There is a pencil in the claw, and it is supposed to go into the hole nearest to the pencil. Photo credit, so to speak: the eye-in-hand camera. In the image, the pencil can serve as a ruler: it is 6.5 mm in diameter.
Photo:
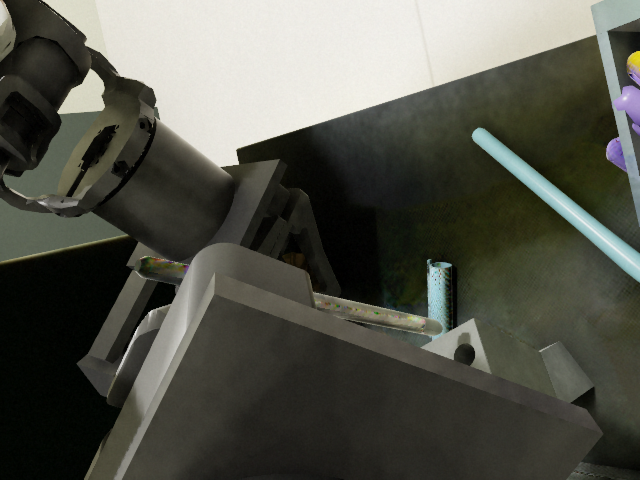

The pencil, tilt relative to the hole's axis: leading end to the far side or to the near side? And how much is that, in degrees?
5° to the far side
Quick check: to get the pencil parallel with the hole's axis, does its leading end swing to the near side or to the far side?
near side
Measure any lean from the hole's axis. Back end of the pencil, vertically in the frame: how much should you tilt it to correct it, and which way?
8°, up
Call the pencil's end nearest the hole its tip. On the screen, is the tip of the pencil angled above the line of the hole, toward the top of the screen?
Yes
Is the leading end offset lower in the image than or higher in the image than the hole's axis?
higher
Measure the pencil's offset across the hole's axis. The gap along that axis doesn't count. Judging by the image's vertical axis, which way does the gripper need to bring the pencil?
Down
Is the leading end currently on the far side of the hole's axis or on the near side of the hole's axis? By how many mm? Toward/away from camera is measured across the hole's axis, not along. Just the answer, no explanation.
2.5 mm to the far side
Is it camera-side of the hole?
No.
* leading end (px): [437, 328]
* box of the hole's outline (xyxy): [453, 343, 475, 368]
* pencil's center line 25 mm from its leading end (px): [398, 320]
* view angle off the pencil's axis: 36°
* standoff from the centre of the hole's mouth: 18.9 mm
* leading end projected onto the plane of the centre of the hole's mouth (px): [465, 341]
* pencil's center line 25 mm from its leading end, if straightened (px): [397, 309]
